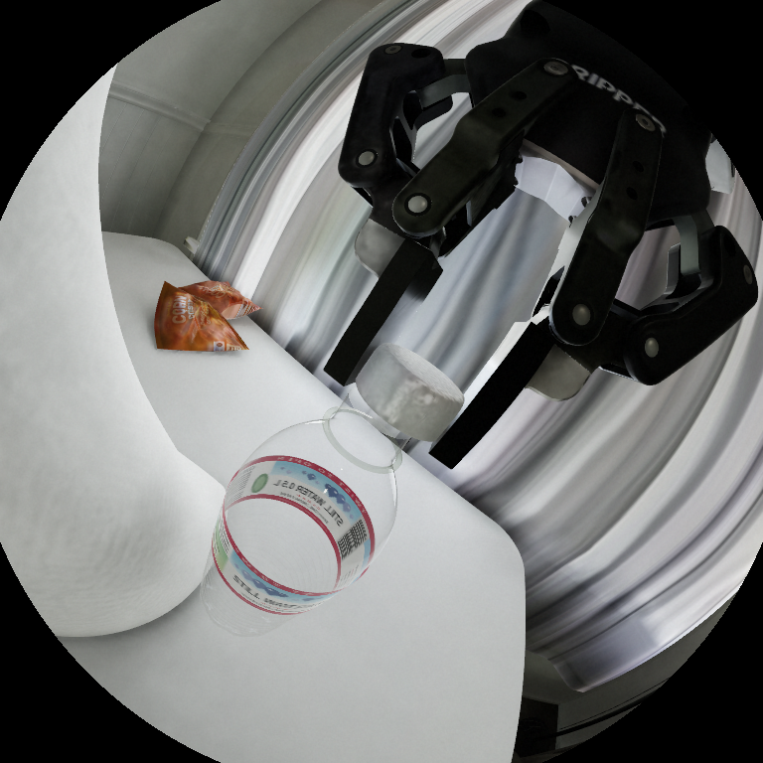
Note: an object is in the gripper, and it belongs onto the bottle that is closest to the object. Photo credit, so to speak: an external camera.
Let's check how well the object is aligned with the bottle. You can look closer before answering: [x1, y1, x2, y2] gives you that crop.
[280, 340, 440, 500]
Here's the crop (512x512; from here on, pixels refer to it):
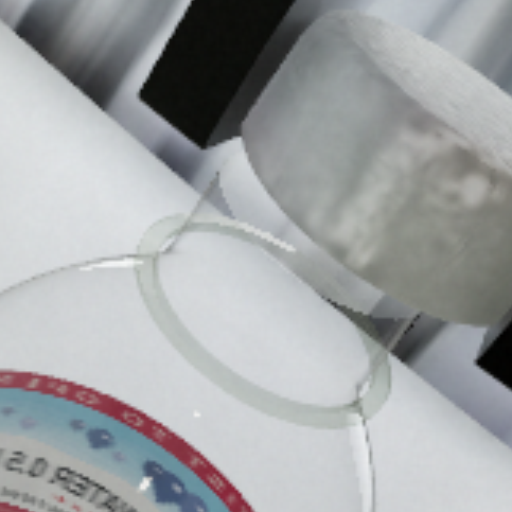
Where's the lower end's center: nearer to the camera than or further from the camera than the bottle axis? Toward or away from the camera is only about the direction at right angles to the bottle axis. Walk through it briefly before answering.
Lower end at [385, 211], bottle at [328, 230]
Gap along the axis ≈ 6.0 mm
Pushed straight on, it lands at [346, 262]
Its miss has a component of 15.9 px nearer to the camera
Scale that way ≈ 4.79 px/mm
Offset = 15.9 / 4.79 = 3.3 mm
So: nearer
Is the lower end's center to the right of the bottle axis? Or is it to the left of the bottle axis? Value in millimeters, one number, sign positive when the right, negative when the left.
3.0
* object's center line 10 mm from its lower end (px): [453, 116]
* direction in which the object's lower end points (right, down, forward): [-0.53, 0.79, 0.32]
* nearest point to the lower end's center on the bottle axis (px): [365, 179]
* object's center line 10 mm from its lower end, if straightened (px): [454, 117]
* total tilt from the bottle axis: 1°
